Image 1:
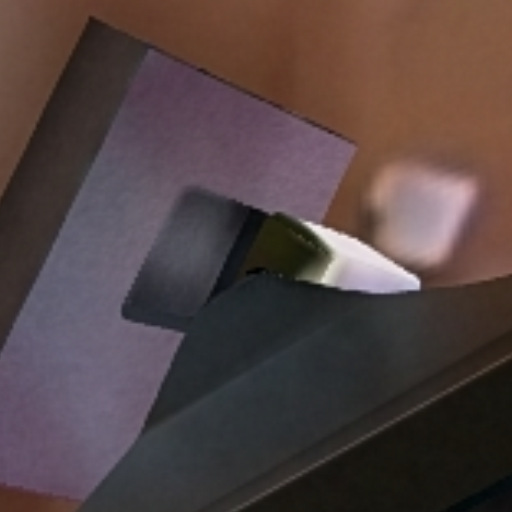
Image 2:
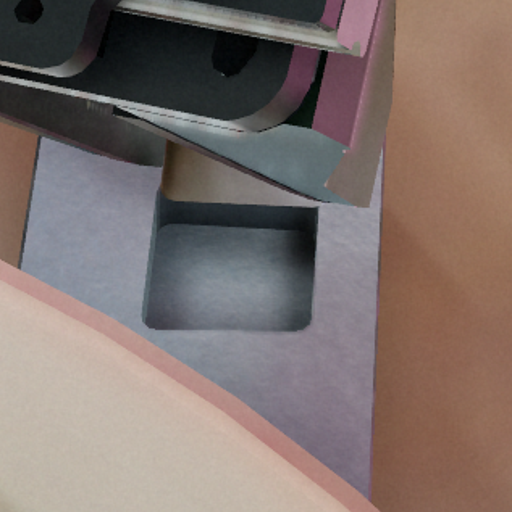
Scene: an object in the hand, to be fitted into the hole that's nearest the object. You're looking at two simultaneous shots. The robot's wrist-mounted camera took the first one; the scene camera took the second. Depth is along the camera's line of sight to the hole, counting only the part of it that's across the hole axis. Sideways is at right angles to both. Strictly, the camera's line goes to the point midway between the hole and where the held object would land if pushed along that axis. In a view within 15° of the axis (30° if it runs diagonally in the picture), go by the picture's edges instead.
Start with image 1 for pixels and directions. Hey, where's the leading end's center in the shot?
[284, 294]
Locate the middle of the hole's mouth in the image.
[202, 266]
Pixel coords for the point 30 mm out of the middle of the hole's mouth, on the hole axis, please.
[304, 343]
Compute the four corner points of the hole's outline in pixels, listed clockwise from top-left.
[183, 178], [282, 218], [219, 348], [117, 316]
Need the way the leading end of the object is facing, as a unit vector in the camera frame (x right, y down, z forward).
[-0.57, -0.27, 0.78]
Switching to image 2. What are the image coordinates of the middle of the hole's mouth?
[231, 256]
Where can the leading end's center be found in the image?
[250, 131]
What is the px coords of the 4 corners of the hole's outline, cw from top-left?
[157, 176], [320, 188], [310, 341], [139, 327]
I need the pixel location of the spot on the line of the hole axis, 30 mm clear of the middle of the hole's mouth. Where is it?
[239, 97]
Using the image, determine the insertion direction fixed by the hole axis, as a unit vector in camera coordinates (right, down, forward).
[0.05, 0.65, 0.76]
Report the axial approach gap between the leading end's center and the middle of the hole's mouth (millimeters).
19.6 mm
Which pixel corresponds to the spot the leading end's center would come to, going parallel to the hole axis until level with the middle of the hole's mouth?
[245, 233]
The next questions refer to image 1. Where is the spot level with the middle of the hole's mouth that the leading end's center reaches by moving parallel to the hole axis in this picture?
[219, 247]
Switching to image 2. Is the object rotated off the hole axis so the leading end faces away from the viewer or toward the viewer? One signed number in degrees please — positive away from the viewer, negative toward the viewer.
1
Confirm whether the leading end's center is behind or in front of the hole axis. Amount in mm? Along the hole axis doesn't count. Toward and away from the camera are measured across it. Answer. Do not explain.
behind, 3.6 mm
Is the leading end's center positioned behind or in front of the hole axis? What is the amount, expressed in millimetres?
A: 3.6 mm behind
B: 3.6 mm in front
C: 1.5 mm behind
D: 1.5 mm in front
A
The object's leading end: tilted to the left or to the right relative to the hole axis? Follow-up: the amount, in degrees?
left, 4 deg
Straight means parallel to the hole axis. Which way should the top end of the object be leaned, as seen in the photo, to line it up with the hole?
Left
